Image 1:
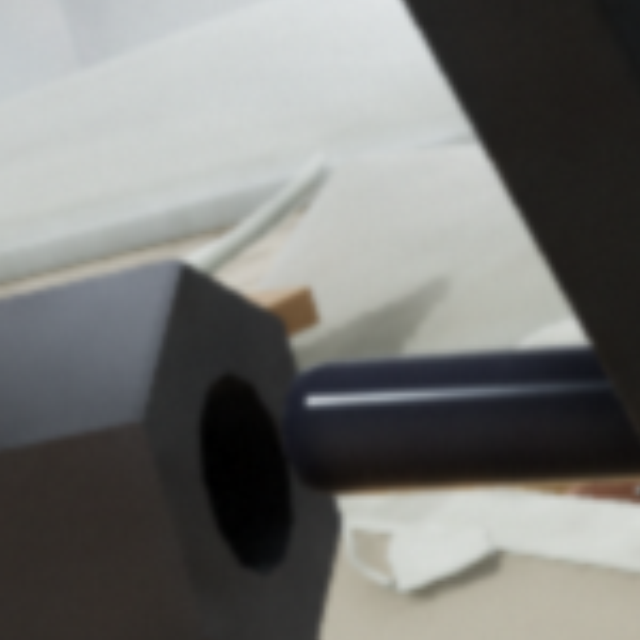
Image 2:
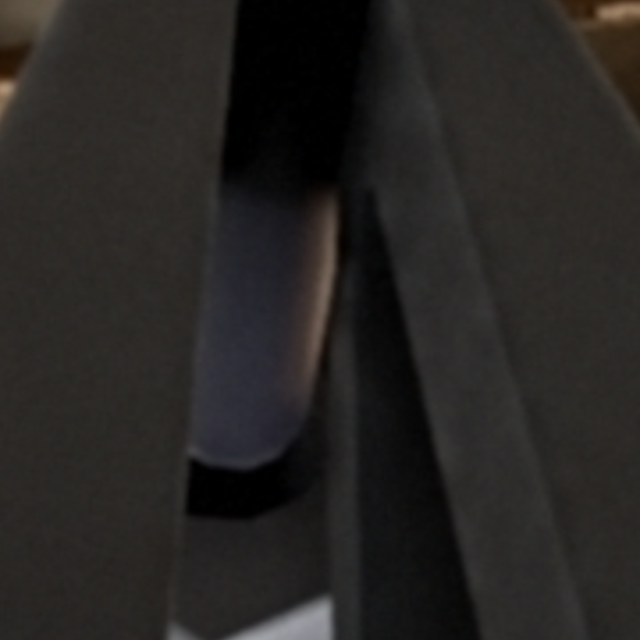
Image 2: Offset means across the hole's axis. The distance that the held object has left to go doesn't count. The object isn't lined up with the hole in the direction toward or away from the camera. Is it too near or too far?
Too near
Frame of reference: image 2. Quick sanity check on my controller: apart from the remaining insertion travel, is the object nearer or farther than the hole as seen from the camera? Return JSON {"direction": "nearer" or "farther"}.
{"direction": "nearer"}
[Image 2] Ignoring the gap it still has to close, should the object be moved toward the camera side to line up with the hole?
No
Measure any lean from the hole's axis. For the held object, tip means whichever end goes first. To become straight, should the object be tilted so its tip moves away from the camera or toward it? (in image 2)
It should be tilted so its tip moves away from the camera.
